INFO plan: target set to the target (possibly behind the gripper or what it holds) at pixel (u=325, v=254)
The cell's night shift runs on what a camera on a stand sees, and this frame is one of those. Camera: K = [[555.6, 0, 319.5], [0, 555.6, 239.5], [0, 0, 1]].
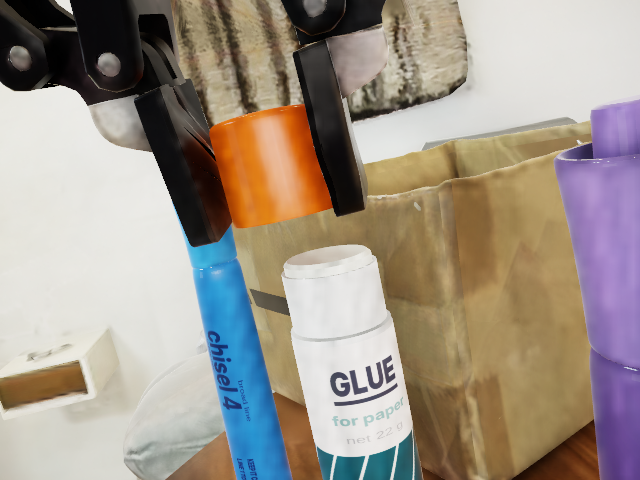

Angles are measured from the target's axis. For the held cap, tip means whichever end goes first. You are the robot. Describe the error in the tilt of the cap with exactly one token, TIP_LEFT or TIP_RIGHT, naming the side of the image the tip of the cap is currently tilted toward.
TIP_RIGHT
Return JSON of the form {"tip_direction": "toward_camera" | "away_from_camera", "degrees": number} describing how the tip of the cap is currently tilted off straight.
{"tip_direction": "toward_camera", "degrees": 2}
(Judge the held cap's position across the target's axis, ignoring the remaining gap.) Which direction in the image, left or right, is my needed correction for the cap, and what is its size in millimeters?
Right, 7.4 mm
